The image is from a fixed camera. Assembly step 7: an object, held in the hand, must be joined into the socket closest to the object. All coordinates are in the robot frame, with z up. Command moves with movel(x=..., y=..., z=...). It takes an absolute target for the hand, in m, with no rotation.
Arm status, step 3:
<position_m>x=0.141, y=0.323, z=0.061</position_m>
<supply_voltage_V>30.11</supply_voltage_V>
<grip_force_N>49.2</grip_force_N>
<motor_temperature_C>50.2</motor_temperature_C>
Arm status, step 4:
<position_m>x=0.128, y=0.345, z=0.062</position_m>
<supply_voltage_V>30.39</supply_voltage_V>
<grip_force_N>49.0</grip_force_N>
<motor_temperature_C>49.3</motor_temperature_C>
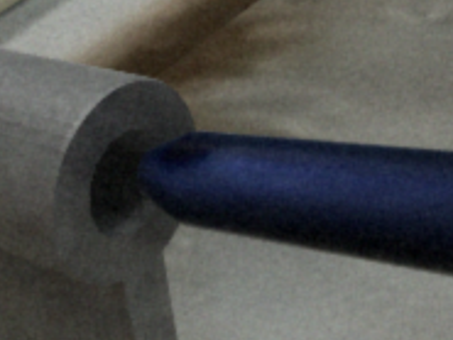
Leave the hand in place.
movel(x=0.128, y=0.345, z=0.062)
